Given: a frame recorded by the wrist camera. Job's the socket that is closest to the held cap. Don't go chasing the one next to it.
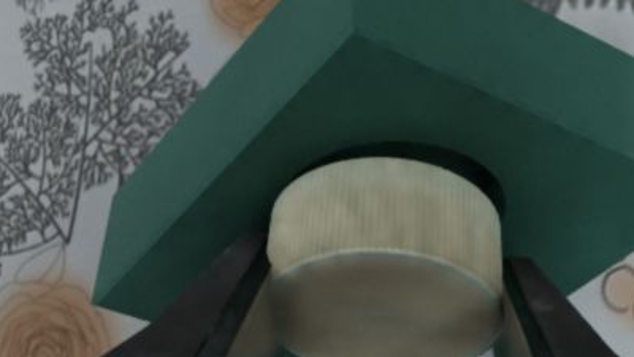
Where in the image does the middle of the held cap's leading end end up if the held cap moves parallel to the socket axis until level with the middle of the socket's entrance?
(384, 204)
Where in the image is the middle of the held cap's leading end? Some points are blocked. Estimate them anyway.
(385, 227)
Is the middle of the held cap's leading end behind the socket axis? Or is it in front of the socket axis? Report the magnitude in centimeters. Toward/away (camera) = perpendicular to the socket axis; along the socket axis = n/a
0.19 cm in front
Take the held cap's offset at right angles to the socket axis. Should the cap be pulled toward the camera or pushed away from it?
pushed
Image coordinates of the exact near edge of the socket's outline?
(390, 141)
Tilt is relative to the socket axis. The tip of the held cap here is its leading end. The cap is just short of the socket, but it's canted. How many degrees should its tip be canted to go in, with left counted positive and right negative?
+4°
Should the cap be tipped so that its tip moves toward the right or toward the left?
Its tip should move toward the left.
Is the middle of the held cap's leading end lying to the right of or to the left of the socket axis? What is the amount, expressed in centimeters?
0.10 cm left
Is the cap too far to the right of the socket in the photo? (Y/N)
N
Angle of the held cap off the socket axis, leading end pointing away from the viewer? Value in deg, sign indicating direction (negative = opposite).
1
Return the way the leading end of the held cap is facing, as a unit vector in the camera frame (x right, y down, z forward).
[0.05, -0.65, 0.76]
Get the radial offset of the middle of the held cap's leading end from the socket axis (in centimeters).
0.22
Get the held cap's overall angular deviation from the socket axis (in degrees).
4
